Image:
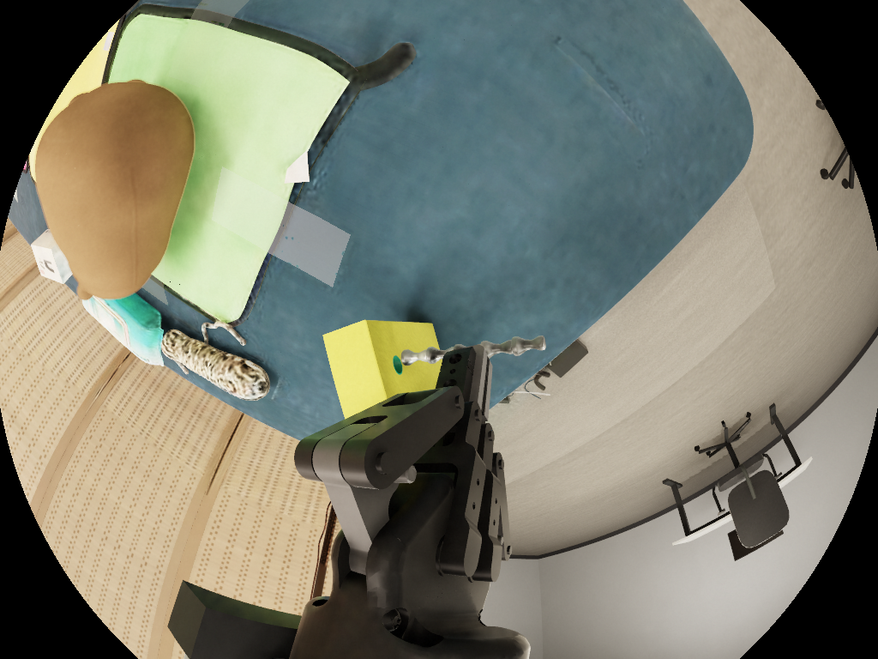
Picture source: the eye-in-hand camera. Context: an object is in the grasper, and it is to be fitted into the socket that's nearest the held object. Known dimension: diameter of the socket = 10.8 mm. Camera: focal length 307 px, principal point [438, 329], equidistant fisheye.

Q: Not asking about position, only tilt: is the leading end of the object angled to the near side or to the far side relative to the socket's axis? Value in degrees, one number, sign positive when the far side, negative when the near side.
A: +12
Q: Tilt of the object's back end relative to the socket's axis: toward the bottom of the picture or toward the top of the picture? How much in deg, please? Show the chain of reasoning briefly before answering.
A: Leading end at [405, 357]
50 mm back along its center line: [482, 349]
If it were straight, that would be at [484, 335]
The difference has a component of 13.4 px toward the bottom of the picture
At about 1.84 px/mm, that's 13.4 / 1.84 = 7.3 mm
Its back end leans asin(7.3 / 50) = 8° that way, so its leading end points toward the top of the picture
Answer: down, 8°
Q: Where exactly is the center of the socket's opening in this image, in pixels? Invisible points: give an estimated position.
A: [397, 365]
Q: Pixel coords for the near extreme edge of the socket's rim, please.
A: [394, 366]
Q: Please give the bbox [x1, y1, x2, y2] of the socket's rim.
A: [393, 356, 402, 373]
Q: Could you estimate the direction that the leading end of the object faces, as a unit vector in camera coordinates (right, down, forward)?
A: [-0.87, 0.13, 0.48]
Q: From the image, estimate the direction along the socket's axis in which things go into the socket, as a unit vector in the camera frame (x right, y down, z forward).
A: [-0.92, 0.28, 0.28]
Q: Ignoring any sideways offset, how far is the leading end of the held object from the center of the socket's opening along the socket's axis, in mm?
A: 7.4 mm
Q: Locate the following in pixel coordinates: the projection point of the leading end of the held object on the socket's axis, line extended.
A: [408, 362]
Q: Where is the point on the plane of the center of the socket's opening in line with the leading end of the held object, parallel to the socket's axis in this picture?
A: [394, 360]
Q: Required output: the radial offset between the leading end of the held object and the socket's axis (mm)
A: 4.1 mm
